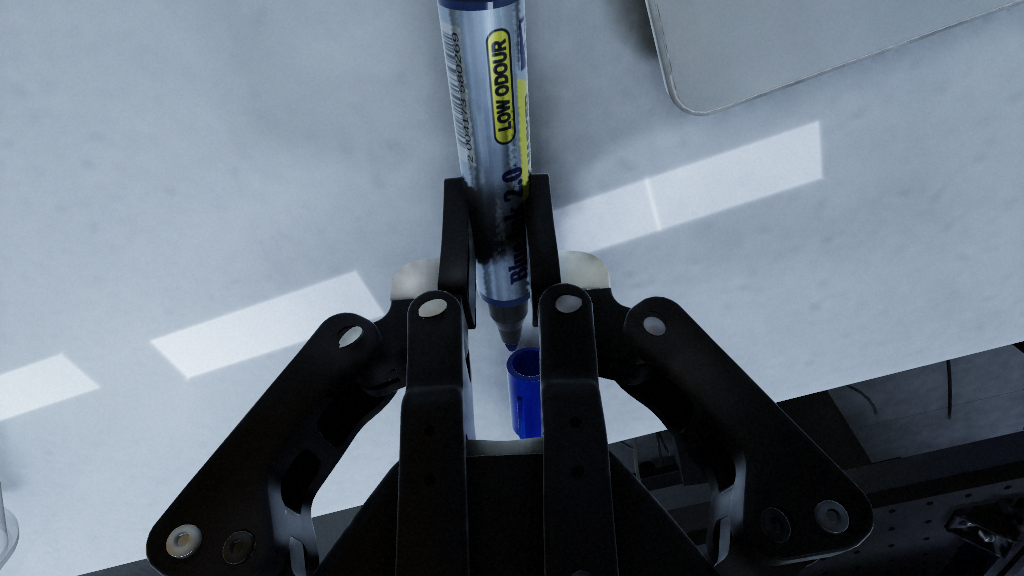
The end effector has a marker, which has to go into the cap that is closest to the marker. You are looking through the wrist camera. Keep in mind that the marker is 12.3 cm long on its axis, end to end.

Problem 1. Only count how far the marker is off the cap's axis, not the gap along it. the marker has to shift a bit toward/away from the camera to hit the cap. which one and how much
away, 3.0 mm
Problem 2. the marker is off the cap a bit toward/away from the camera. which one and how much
toward, 3.0 mm
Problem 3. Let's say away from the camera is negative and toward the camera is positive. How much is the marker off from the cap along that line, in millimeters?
+3.0 mm
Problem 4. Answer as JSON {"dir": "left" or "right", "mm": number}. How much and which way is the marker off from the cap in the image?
{"dir": "left", "mm": 6.4}
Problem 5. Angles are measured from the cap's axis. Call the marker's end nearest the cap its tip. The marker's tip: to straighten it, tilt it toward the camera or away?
Toward, by 8°.
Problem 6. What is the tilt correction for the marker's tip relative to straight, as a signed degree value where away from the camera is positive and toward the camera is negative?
-8°
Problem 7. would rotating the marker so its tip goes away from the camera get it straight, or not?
no
